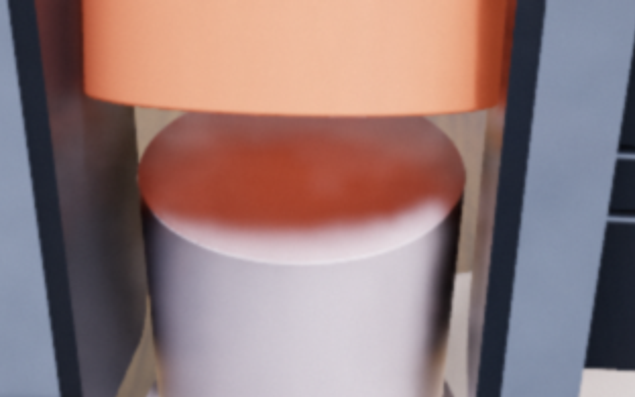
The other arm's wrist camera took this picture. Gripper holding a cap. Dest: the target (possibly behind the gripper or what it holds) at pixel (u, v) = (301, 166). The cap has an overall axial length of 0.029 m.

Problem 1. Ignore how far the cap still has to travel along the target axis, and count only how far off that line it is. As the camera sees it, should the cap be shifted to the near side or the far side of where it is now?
the far side

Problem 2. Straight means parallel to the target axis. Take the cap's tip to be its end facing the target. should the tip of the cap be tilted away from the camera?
yes

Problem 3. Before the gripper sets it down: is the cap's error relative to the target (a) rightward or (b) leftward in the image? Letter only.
b

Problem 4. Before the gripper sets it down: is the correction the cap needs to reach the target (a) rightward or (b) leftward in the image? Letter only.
a

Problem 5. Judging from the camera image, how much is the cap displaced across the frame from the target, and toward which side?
1 mm toward the left
